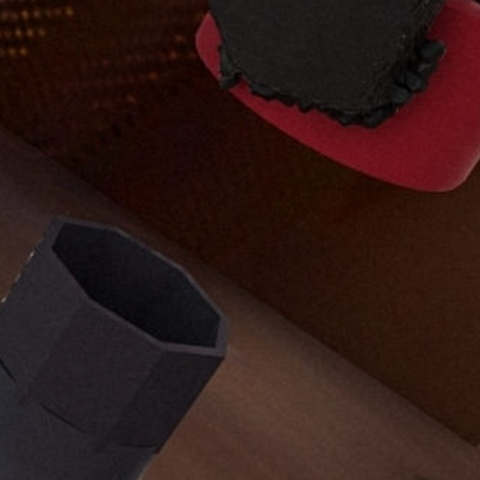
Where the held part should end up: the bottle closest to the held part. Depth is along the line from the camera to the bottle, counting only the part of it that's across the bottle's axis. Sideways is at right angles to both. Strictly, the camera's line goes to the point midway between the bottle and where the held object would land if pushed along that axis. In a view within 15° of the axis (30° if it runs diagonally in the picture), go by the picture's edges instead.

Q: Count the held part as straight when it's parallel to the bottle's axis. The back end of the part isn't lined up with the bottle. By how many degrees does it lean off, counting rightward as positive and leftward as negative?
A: -2.5°
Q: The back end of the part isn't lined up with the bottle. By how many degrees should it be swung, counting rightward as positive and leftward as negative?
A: +2.5°
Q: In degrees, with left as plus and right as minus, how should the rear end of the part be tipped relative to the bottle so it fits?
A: -2.5°
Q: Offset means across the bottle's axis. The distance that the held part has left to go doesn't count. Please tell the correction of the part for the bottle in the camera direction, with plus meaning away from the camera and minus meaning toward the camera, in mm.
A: +2.8 mm
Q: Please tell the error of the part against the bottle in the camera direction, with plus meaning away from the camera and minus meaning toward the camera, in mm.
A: -2.8 mm
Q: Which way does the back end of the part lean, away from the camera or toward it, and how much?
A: Toward the camera, 4.3 degrees.
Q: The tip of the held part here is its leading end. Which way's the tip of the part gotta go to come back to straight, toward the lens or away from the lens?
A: Toward
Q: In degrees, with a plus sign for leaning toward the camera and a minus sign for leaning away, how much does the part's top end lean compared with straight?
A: +4.3°
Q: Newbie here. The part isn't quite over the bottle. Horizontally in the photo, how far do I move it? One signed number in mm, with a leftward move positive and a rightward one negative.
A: +6.7 mm
